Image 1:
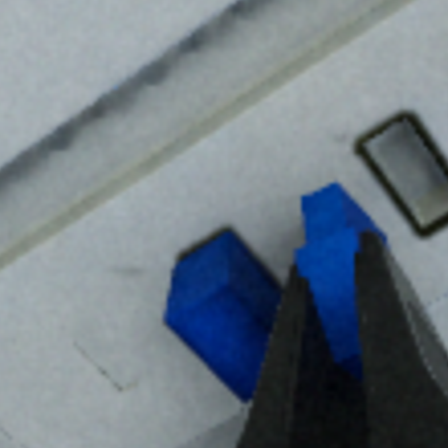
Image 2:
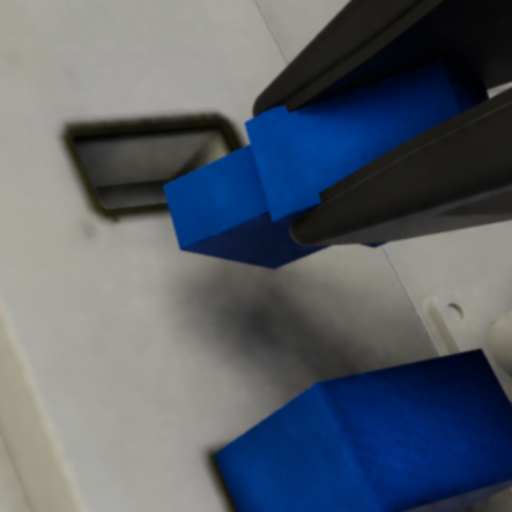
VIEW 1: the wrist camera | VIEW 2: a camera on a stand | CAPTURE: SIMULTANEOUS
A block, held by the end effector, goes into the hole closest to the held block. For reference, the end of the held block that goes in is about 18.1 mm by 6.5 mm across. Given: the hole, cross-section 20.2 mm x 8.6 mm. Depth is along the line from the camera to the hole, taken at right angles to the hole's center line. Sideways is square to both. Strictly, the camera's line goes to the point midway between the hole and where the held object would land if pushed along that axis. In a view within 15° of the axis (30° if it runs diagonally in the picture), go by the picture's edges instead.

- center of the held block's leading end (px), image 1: (345, 217)
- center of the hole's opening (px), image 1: (415, 176)
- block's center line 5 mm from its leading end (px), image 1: (350, 242)
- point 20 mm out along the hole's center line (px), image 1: (441, 238)
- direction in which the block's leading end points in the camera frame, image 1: [-0.15, -0.74, 0.65]
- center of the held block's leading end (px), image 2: (220, 229)
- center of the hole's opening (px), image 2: (166, 164)
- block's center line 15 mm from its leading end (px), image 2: (363, 165)
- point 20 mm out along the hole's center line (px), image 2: (277, 45)
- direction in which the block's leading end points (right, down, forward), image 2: [-0.74, 0.35, 0.58]
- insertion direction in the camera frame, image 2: [-0.40, 0.48, 0.78]
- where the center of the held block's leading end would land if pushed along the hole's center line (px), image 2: (177, 270)
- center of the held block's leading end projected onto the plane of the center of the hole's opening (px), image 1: (340, 194)
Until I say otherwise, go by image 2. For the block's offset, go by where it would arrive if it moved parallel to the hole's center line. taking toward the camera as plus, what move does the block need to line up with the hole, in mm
-9.9 mm
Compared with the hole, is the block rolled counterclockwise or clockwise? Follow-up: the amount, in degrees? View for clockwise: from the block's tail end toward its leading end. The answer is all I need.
clockwise, 3°
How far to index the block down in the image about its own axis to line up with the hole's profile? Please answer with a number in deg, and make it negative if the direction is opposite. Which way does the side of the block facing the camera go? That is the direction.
+3
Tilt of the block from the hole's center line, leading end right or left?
left
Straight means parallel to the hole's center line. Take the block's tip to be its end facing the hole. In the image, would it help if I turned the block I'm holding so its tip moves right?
Yes
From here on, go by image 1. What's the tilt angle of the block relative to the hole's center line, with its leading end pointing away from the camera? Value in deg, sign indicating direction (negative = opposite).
-23
